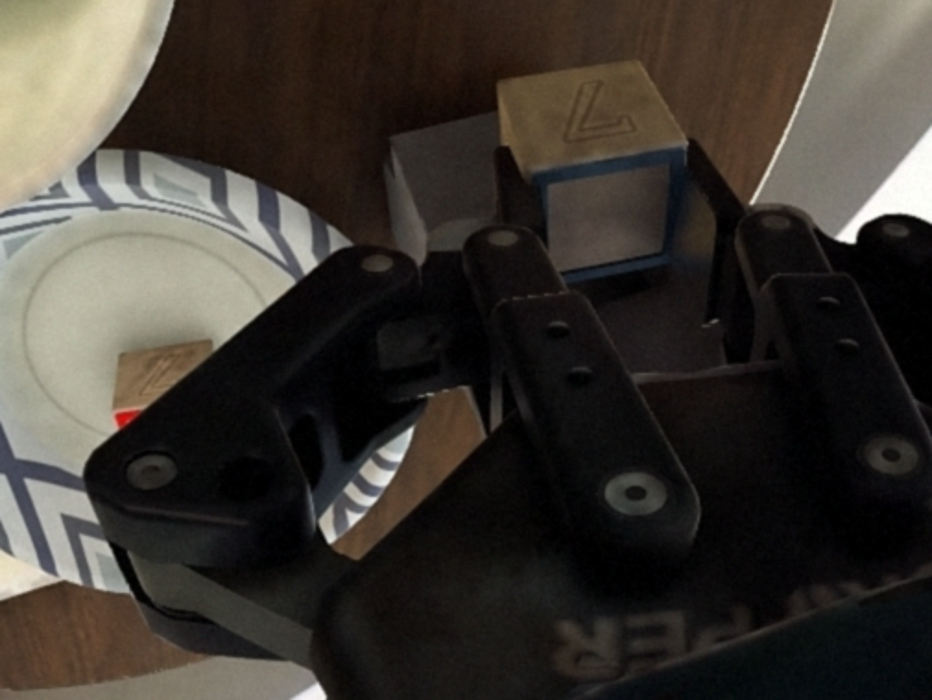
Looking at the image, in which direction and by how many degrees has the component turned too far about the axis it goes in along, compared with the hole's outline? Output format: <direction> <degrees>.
clockwise 8

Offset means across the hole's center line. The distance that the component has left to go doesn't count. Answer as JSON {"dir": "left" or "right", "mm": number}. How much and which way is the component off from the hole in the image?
{"dir": "right", "mm": 3.2}

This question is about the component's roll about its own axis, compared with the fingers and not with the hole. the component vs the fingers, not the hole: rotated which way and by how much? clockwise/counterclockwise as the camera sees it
counterclockwise, 7°

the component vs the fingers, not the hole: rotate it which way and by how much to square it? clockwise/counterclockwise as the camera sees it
clockwise, 7°
